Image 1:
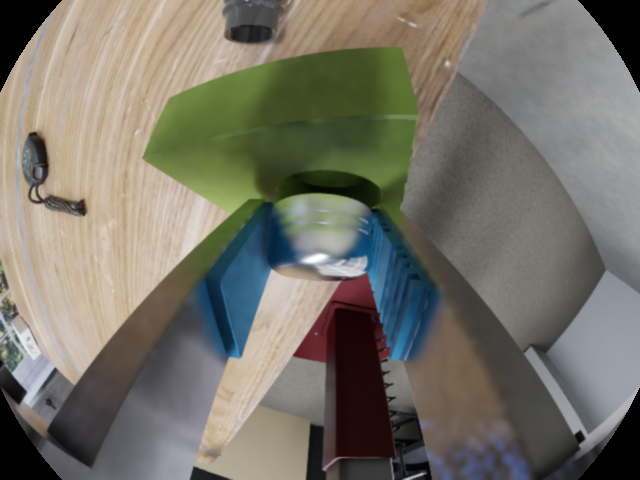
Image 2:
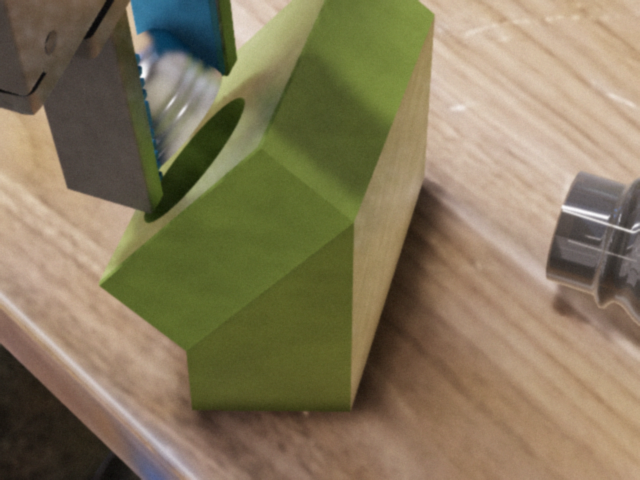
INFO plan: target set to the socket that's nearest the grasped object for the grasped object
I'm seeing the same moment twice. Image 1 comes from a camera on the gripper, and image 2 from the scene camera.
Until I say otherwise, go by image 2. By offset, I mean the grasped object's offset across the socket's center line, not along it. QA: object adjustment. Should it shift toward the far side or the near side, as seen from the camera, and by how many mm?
Far side, 2 mm
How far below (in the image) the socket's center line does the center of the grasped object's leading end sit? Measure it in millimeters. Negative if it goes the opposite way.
-4
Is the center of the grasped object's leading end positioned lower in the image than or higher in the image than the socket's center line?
Higher
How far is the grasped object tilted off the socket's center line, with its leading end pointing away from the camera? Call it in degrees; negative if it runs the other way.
3
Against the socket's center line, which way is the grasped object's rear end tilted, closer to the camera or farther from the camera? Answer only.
Closer
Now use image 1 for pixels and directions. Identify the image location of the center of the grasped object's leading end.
[322, 216]
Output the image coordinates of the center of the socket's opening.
[329, 196]
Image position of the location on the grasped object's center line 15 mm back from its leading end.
[319, 260]
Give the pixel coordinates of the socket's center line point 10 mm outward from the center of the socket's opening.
[327, 222]
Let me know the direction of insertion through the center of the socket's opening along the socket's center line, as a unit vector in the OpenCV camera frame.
[0.07, -0.97, 0.22]
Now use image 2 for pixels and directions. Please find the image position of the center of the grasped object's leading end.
[175, 126]
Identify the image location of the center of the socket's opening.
[194, 159]
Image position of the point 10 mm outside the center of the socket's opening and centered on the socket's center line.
[161, 134]
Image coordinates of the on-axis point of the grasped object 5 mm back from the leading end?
[159, 113]
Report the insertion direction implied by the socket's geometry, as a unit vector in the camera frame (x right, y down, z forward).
[0.76, 0.60, 0.27]
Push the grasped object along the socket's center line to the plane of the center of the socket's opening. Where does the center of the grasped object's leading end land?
[204, 149]
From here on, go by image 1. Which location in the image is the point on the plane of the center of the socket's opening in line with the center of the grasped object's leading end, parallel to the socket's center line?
[323, 192]
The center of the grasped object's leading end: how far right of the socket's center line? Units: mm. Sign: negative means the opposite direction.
-2
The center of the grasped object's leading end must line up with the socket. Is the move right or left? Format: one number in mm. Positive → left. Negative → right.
-2
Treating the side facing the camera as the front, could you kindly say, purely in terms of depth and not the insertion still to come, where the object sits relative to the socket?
In front of it
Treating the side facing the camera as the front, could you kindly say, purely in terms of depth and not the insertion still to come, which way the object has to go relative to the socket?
Toward the back
